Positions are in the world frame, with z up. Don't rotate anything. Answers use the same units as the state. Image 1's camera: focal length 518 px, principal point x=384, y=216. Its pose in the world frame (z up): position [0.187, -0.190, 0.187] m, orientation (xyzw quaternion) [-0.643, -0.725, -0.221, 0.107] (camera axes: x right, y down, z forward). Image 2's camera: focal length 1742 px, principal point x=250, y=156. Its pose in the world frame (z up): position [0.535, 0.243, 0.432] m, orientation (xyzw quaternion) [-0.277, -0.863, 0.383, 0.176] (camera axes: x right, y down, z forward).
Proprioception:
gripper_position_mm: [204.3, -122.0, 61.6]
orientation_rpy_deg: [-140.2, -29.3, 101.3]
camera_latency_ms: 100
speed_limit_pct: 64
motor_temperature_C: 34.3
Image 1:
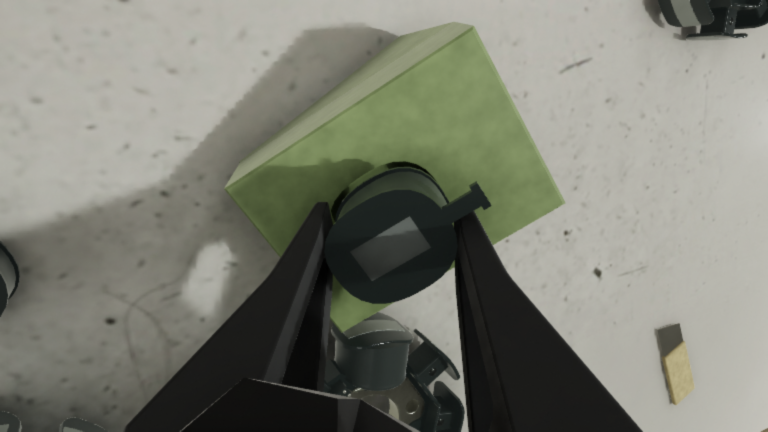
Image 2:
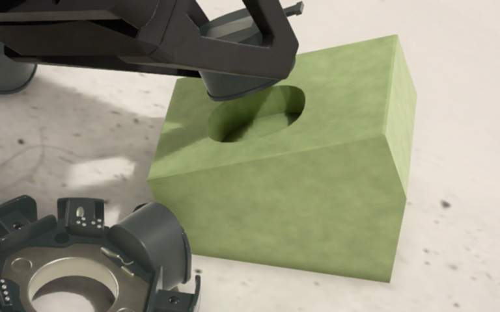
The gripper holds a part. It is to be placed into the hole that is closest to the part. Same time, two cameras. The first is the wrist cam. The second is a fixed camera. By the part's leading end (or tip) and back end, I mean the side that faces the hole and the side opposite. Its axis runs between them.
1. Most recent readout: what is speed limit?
64%
